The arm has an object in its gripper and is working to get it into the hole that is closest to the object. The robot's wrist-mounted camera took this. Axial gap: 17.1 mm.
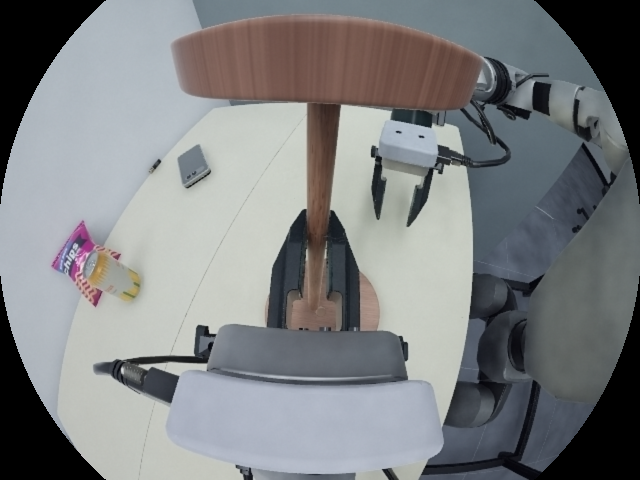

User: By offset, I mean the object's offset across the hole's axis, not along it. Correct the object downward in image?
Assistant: Yes

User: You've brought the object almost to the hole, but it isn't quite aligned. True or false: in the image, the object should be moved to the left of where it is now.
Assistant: False

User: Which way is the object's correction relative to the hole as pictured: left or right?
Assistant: Right

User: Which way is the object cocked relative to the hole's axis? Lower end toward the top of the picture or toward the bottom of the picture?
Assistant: down

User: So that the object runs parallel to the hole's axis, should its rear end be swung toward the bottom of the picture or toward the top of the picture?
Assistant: down

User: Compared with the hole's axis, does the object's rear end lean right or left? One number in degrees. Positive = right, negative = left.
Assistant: +9

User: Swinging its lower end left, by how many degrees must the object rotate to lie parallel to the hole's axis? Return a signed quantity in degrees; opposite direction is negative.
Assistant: -9

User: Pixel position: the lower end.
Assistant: (313, 305)

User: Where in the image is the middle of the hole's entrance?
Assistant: (320, 311)

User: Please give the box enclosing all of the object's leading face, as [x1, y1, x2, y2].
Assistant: [308, 301, 318, 310]

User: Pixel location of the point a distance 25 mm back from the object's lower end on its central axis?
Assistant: (314, 299)

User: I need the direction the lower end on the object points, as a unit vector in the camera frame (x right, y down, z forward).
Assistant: [-0.04, 0.56, 0.83]

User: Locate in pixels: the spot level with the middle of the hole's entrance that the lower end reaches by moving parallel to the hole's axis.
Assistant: (315, 308)
